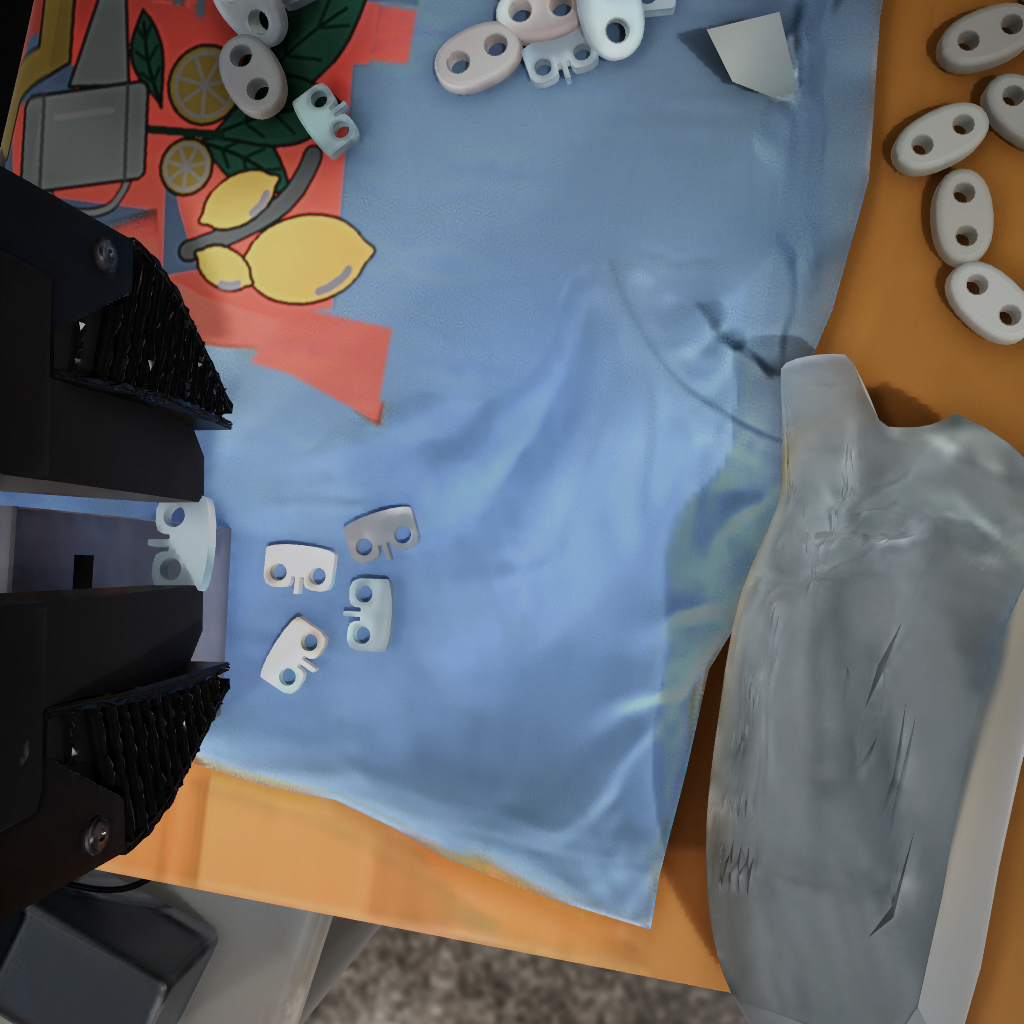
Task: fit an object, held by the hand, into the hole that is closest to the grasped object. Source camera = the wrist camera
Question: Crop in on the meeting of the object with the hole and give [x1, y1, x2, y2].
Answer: [0, 290, 480, 770]
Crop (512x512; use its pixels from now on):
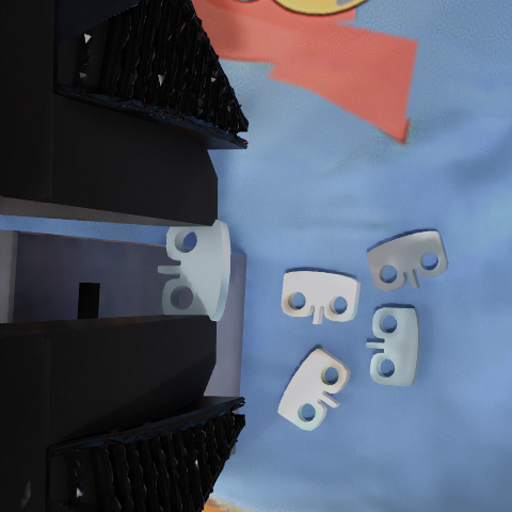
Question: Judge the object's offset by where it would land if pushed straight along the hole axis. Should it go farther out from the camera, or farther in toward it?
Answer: Farther in toward the camera, 3.0 mm.
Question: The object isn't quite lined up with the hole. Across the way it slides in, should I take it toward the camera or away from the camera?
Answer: toward
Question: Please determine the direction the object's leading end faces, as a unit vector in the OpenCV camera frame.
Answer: [-0.99, 0.00, 0.16]
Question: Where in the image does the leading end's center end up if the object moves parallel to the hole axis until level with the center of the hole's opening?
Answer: x=100, y=267
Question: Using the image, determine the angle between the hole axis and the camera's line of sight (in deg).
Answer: 60°
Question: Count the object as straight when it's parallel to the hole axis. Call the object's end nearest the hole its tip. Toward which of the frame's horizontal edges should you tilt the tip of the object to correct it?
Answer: Toward the top edge
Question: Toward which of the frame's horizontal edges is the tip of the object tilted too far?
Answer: Toward the bottom edge
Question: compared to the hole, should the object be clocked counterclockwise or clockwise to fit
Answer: counterclockwise
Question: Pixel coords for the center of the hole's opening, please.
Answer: x=86, y=342
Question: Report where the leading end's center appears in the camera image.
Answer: x=162, y=270
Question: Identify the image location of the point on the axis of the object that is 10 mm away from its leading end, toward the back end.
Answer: x=214, y=270
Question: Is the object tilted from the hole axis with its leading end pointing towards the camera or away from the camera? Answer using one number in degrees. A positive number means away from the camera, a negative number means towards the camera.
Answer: 1
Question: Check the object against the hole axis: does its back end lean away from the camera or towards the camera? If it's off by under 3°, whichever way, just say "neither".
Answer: neither
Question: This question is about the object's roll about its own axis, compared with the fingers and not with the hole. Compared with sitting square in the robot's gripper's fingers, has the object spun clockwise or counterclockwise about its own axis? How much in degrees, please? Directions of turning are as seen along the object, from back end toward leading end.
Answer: clockwise, 7°
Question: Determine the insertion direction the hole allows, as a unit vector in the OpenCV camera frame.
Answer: [-0.99, -0.03, 0.14]
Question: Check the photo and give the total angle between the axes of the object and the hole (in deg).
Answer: 2°
